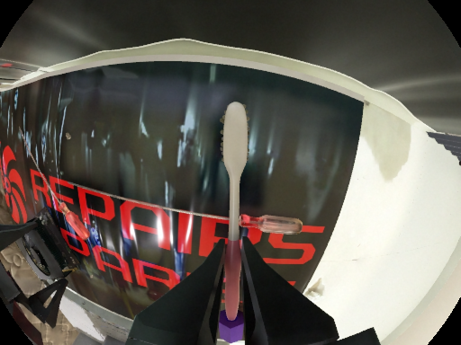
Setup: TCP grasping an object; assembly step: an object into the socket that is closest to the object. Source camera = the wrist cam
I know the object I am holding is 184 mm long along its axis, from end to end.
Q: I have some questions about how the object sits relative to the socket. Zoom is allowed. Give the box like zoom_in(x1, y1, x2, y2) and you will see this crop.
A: zoom_in(180, 245, 280, 345)
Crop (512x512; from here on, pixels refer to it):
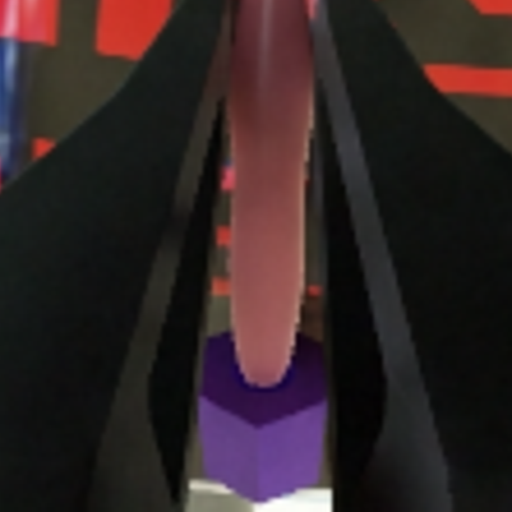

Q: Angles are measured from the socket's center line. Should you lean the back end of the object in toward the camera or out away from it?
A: away

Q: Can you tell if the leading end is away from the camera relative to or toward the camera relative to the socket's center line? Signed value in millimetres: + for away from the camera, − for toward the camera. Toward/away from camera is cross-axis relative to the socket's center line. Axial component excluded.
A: -3.6

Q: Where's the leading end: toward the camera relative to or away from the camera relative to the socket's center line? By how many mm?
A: Toward, 3.6 mm
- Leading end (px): [262, 381]
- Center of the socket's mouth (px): [263, 370]
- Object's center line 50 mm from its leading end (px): [266, 251]
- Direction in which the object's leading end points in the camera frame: [-0.01, 0.95, 0.31]
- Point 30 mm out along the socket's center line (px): [263, 289]
